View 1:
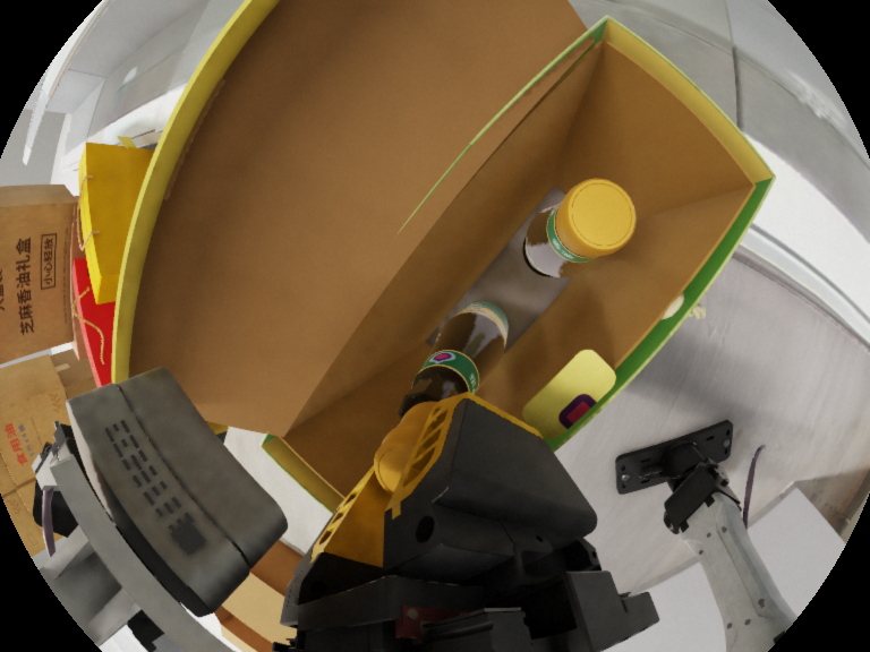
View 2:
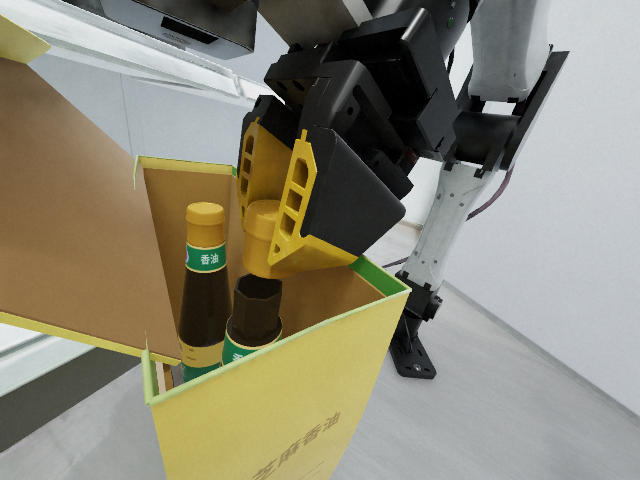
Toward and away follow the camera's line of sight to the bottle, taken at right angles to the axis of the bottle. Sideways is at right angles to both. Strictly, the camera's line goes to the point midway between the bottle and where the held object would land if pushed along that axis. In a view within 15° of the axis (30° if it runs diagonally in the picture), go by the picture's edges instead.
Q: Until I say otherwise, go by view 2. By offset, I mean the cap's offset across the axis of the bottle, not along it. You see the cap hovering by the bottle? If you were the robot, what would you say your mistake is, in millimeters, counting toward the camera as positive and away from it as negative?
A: -8 mm

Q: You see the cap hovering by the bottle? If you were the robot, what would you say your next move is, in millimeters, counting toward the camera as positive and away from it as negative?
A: +8 mm

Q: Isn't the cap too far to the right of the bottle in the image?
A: Yes
